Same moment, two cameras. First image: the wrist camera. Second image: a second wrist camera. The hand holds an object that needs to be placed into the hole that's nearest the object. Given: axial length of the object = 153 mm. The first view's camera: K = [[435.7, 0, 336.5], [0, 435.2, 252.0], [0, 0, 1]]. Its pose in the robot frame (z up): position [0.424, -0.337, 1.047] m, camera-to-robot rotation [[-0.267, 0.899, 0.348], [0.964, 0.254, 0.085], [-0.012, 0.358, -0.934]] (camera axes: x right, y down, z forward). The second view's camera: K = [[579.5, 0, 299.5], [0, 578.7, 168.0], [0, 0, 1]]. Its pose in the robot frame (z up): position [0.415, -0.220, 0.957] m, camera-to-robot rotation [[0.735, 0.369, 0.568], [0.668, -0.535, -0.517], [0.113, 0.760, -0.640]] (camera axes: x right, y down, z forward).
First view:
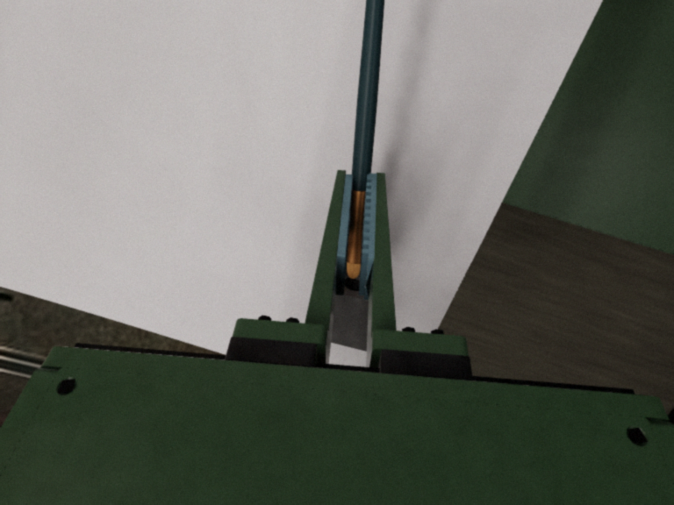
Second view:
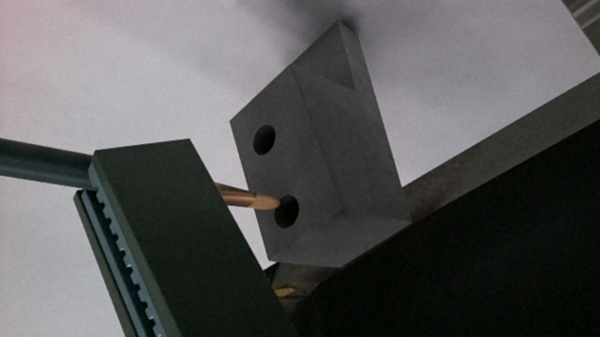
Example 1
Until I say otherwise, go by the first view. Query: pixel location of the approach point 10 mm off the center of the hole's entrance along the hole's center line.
(359, 267)
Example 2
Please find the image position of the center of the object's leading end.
(352, 278)
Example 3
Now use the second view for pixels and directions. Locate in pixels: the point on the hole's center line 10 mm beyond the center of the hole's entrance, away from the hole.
(259, 206)
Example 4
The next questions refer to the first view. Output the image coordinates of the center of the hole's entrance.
(353, 284)
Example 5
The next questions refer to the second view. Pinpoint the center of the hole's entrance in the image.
(286, 211)
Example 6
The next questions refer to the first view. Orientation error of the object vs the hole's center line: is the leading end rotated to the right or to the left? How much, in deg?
Right, 13.5°
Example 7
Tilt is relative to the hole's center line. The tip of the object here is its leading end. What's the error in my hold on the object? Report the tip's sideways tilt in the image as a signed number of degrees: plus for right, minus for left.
13.5°
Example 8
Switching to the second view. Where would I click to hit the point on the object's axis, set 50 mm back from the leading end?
(88, 171)
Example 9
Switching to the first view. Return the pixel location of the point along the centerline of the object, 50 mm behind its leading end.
(361, 173)
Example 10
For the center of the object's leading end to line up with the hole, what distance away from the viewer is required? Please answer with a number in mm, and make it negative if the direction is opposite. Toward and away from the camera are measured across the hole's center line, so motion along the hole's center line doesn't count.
-2
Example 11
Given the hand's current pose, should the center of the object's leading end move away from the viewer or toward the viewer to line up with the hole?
Toward
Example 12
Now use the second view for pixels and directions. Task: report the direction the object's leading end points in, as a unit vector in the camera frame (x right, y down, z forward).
[0.85, 0.18, 0.50]
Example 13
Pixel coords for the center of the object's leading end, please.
(279, 204)
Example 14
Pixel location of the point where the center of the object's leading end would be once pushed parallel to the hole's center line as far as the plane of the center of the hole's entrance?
(282, 205)
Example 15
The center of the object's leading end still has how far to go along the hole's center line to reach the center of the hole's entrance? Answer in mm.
1 mm
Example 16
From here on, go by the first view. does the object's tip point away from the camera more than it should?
no
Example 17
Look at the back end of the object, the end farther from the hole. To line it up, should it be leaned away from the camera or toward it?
Toward it
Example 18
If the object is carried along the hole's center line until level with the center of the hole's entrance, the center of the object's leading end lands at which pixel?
(352, 280)
